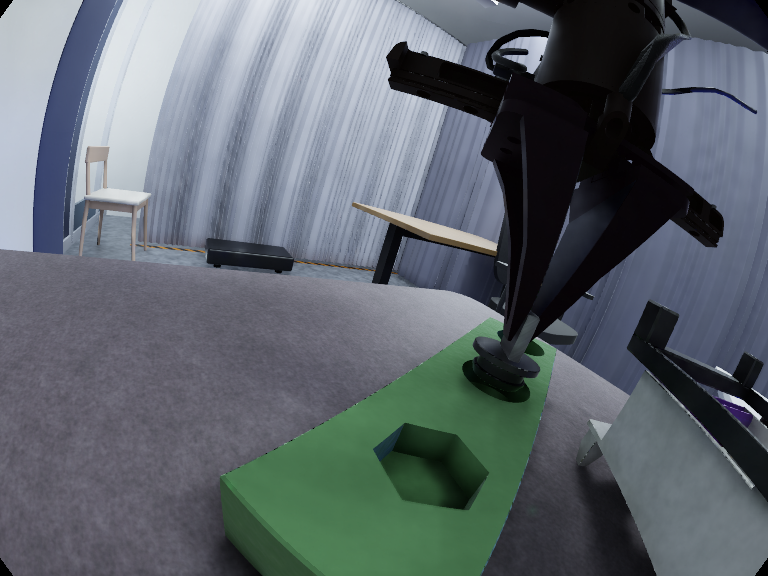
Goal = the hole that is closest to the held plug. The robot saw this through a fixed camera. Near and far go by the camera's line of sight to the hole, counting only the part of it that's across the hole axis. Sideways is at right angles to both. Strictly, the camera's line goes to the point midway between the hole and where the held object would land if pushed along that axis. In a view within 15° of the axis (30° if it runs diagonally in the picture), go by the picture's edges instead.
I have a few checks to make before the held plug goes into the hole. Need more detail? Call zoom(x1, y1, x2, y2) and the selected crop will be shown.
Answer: zoom(430, 290, 560, 420)
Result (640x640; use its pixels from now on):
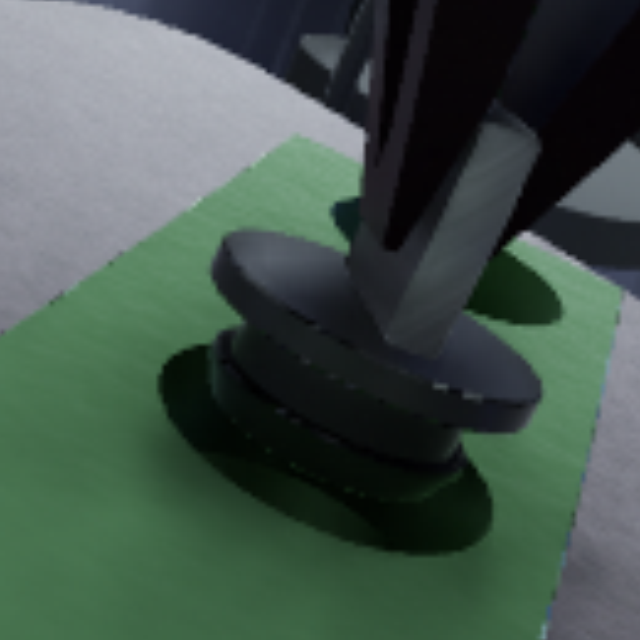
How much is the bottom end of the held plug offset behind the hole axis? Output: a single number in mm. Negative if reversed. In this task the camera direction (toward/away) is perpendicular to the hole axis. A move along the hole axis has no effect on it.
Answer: -2.4
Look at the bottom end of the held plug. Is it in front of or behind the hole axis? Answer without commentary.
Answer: In front
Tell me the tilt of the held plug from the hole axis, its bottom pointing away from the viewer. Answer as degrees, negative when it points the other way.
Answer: -6
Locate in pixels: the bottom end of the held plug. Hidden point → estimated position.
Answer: (321, 435)
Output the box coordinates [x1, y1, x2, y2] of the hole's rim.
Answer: [158, 342, 493, 554]
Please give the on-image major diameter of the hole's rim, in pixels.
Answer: 366
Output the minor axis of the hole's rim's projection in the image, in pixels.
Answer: 155
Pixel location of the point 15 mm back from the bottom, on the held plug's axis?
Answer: (402, 278)
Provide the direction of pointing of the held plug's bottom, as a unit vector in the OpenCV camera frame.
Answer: [-0.35, 0.91, 0.20]
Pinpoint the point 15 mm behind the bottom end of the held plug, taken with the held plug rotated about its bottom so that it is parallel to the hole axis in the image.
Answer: (396, 281)
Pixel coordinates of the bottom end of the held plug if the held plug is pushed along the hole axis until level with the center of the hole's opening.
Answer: (315, 447)
